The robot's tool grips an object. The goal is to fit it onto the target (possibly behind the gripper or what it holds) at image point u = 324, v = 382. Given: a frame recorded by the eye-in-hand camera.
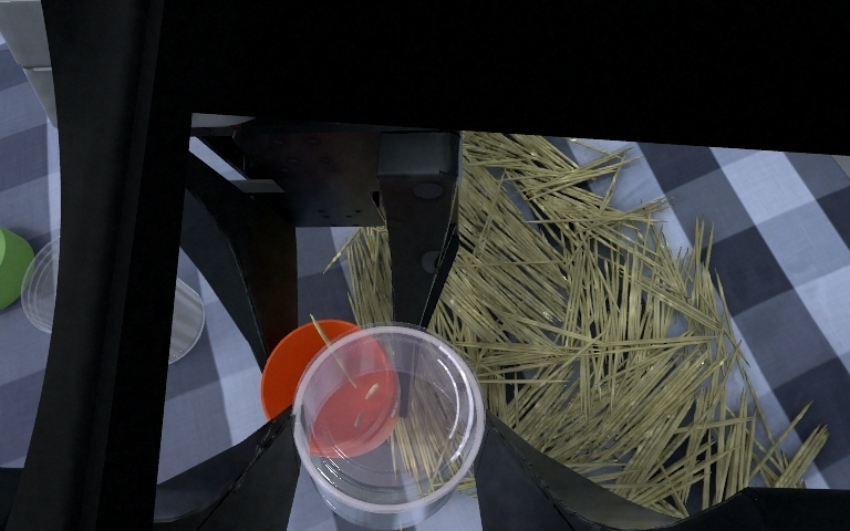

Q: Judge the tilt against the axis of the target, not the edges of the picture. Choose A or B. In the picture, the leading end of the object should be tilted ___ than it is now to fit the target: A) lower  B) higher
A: B
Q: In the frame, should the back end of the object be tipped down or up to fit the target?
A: down
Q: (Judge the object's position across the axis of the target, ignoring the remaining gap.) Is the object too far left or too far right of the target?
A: right
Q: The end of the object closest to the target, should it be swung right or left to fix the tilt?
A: It should be swung right.
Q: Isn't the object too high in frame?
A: No
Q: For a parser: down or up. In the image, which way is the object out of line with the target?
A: down
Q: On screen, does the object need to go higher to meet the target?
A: Yes
